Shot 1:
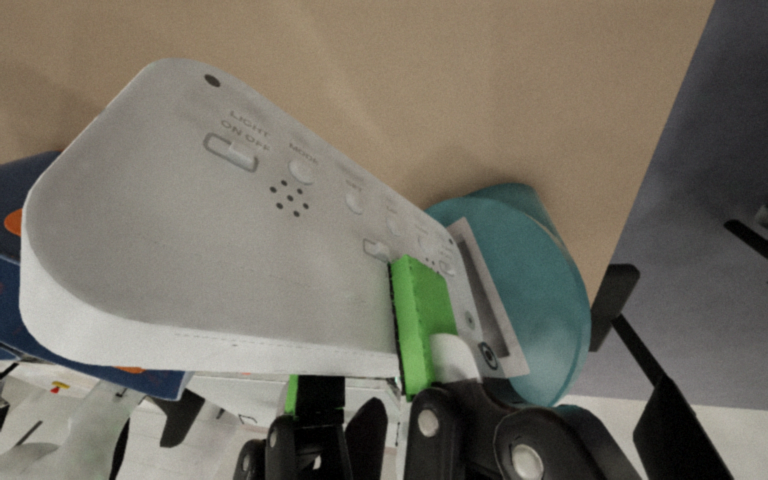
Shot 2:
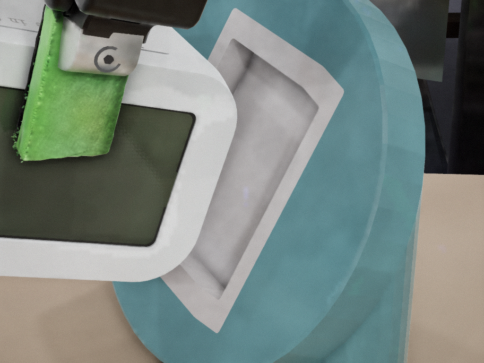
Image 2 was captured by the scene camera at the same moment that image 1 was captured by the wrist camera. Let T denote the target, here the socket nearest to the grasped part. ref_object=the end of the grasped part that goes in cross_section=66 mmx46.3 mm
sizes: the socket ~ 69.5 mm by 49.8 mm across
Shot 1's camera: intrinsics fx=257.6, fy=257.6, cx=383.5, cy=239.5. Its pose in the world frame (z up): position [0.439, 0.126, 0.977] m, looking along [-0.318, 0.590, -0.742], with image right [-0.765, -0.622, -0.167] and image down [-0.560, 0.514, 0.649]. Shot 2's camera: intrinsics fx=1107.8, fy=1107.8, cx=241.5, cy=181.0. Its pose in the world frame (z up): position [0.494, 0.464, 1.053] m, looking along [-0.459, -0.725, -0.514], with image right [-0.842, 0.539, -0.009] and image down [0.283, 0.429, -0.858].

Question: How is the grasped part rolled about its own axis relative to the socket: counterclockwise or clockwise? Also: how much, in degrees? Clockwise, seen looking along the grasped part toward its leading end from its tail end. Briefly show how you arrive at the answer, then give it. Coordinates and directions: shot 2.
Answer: Across its leading end, its midline runs from [167, 218] to [213, 81]
Matched to the socket, that would run from [168, 219] to [213, 80]
So it's rolled about 1° clockwise
Answer: 1° clockwise
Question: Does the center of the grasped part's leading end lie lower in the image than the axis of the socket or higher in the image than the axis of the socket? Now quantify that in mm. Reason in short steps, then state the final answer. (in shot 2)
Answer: Leading end at [190, 151], socket at [224, 166]
Gap along the axis ≈ 13.8 mm
Pushed straight in, it lands at [224, 160]
Its miss has a component of 6.0 px toward the top of the picture
Scale that way ≈ 3.24 px/mm
Offset = 6.0 / 3.24 = 1.9 mm
Answer: 1.9 mm higher
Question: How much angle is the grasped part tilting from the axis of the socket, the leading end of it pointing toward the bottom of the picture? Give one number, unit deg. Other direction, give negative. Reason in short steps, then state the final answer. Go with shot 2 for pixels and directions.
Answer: Leading end at [190, 151]
50 mm back along its center line: [32, 132]
If it were straight, that would be at [48, 115]
The difference has a component of 21.2 px toward the bottom of the picture
At about 3.65 px/mm, that's 21.2 / 3.65 = 5.8 mm
Its tail end leans asin(5.8 / 50) = 7° that way, so its leading end points toward the top of the picture
Answer: -7
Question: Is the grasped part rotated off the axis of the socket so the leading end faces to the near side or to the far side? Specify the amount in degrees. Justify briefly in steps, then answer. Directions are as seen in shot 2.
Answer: If it were straight, the grasped part would be seen about 52° from end-on
It's seen about 62° from end-on
Its tail end leans 62 - 52 = 10° to the far side, so its leading end points to the near side
Answer: 10° to the near side
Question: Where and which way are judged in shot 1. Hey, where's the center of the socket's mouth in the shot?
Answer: [447, 302]
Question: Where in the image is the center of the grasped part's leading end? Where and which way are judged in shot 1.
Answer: [435, 303]
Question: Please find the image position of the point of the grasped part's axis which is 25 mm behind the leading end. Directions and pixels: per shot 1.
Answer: [406, 293]
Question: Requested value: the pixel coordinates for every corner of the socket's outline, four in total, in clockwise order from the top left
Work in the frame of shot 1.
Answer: [404, 266], [461, 232], [511, 357], [432, 373]
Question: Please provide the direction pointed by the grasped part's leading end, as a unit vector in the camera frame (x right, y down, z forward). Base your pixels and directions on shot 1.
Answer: [0.69, 0.36, 0.63]
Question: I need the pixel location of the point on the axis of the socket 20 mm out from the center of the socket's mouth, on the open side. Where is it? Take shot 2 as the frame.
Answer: [174, 154]
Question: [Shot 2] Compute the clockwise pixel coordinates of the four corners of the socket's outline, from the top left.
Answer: [232, 35], [322, 101], [217, 305], [141, 222]
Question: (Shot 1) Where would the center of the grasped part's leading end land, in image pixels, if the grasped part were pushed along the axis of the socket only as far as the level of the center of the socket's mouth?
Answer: [450, 304]
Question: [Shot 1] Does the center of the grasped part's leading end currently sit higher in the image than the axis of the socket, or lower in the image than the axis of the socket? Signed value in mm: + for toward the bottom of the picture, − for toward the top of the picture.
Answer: 0.8
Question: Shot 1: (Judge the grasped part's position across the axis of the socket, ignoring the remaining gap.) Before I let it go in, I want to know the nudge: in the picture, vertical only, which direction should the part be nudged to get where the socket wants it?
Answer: Up
